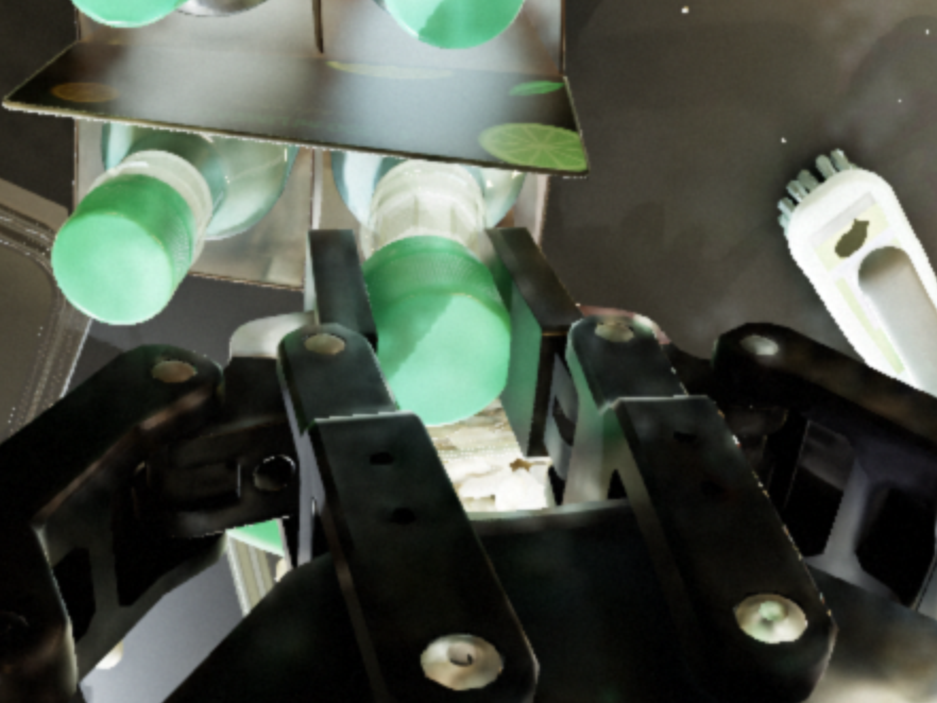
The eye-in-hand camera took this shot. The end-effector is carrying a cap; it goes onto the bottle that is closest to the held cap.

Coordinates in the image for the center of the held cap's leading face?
[420, 302]
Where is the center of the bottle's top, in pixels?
[425, 276]
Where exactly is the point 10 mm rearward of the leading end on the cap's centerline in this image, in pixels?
[429, 330]
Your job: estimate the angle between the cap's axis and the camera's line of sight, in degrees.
27
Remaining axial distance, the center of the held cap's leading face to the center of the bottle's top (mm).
17 mm
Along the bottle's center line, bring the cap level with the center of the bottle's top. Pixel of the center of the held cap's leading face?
[422, 259]
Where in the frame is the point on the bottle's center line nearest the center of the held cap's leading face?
[423, 320]
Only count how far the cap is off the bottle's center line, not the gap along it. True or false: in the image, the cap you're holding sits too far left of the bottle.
True
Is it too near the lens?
Yes
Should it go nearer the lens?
No
